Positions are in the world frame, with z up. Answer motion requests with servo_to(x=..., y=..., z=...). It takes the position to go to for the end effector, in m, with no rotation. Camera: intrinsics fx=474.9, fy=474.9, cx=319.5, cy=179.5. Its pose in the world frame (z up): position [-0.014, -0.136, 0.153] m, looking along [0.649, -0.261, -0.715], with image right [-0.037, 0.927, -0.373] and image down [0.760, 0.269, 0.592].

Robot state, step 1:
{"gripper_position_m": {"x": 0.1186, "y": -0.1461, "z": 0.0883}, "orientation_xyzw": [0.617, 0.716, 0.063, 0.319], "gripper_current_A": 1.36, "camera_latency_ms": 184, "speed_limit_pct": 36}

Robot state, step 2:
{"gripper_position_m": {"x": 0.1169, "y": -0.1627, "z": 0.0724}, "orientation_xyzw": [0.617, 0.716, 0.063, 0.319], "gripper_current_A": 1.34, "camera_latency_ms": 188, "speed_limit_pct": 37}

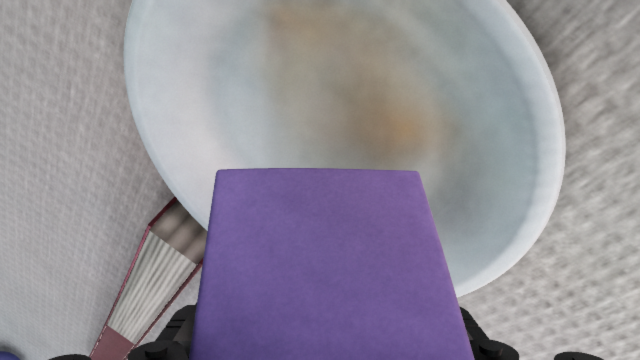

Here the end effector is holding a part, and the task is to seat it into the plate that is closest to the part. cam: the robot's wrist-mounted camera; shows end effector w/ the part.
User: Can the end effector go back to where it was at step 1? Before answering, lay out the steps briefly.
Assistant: Now at {"x": 0.1169, "y": -0.1627, "z": 0.0724}
Move by {"x": 0.0017, "y": 0.0166, "z": 0.0159}
x: 0.1169 + 0.0017 = 0.1186
y: -0.1627 + 0.0166 = -0.1461
z: 0.0724 + 0.0159 = 0.0883
Final answer: servo_to(x=0.1186, y=-0.1461, z=0.0883)

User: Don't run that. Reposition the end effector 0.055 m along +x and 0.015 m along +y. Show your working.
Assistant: Now at {"x": 0.1169, "y": -0.1627, "z": 0.0724}
Move by {"x": 0.0550, "y": 0.0150, "z": 0.0000}
x: 0.1169 + 0.0550 = 0.1719
y: -0.1627 + 0.0150 = -0.1477
z: 0.0724 + 0.0000 = 0.0724
Final answer: servo_to(x=0.1719, y=-0.1477, z=0.0724)

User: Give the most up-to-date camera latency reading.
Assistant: 188 ms
